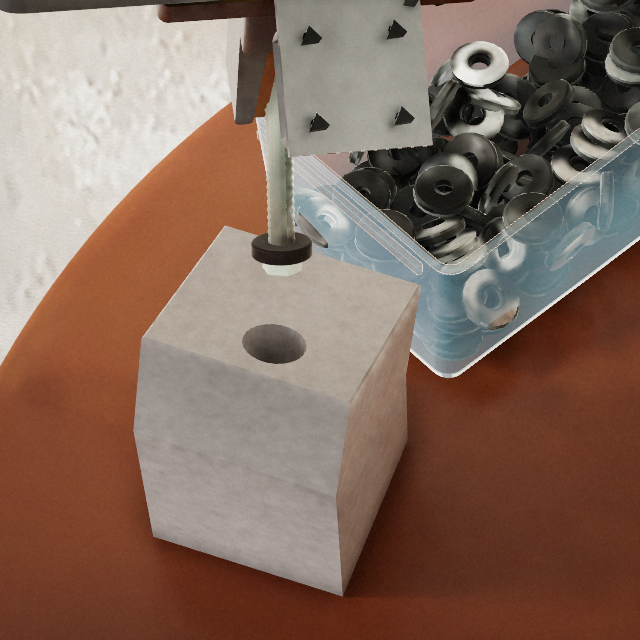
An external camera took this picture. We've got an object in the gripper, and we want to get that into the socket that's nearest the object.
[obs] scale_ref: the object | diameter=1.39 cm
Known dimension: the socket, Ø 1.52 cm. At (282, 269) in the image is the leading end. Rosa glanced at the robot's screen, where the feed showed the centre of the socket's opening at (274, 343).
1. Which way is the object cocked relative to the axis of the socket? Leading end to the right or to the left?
right
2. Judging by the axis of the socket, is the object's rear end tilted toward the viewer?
no
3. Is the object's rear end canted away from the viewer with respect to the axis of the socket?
yes
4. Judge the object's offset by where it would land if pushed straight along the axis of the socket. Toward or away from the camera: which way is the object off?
Toward the camera
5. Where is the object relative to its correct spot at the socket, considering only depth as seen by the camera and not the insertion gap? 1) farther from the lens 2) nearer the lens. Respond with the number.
2
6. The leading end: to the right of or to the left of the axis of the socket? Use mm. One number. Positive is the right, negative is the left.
0
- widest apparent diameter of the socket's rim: 65 px
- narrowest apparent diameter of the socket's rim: 39 px
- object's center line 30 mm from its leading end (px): (279, 143)
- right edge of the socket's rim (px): (306, 347)
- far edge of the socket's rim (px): (276, 324)
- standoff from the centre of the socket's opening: 27 mm
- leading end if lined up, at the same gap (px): (286, 249)
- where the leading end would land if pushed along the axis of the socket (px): (270, 364)
